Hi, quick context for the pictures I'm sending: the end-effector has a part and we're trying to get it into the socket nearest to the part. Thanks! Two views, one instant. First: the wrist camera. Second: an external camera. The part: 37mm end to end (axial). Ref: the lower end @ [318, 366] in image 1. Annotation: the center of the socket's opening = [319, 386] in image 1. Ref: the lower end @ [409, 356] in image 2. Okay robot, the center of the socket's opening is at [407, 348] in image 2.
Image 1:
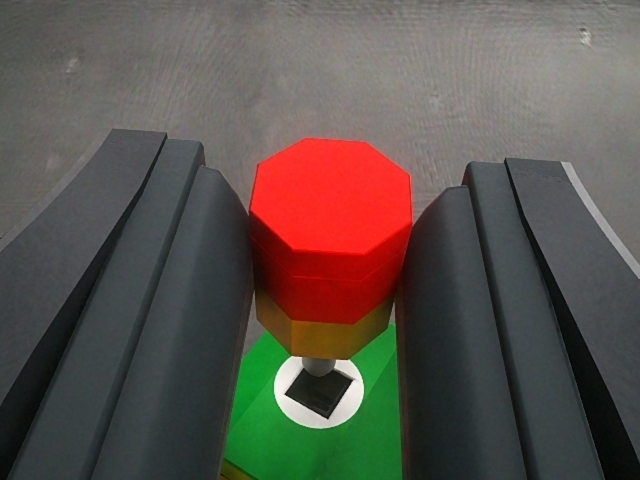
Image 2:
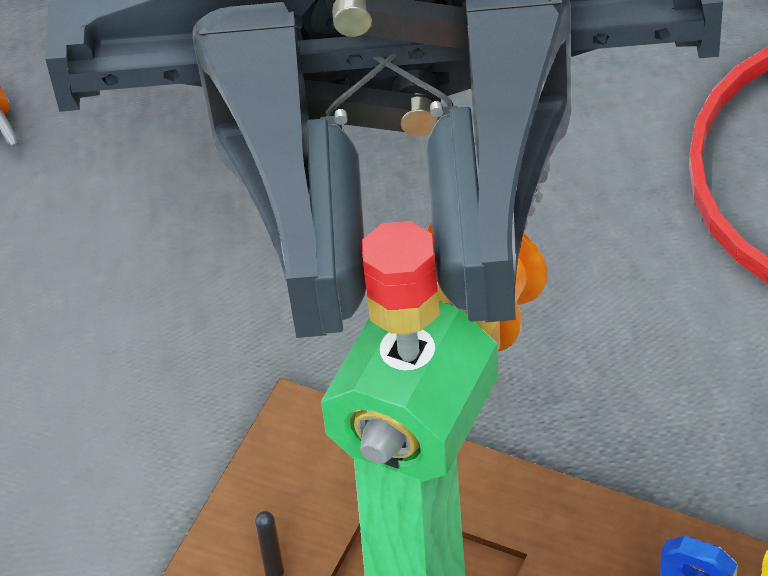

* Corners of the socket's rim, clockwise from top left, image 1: [312, 359], [350, 380], [326, 415], [287, 392]
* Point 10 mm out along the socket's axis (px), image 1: [321, 347]
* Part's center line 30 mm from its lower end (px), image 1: [328, 235]
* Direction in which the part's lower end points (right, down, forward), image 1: [-0.04, 0.64, 0.77]
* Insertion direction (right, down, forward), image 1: [-0.04, 0.70, 0.71]
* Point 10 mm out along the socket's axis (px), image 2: [404, 322]
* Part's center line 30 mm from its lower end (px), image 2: [400, 268]
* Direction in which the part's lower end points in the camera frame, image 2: [0.08, 0.69, 0.72]
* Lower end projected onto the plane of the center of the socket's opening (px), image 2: [409, 358]
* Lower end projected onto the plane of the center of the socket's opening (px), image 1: [318, 368]
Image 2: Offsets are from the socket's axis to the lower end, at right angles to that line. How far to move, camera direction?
3.0 mm away from the camera.
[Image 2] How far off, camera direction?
3.0 mm too close to the camera.
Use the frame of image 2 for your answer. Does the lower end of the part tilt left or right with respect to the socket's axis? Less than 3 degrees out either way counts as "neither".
neither
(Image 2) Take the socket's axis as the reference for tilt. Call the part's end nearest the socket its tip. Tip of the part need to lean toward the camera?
No
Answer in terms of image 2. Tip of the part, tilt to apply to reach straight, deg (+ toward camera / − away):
-5°
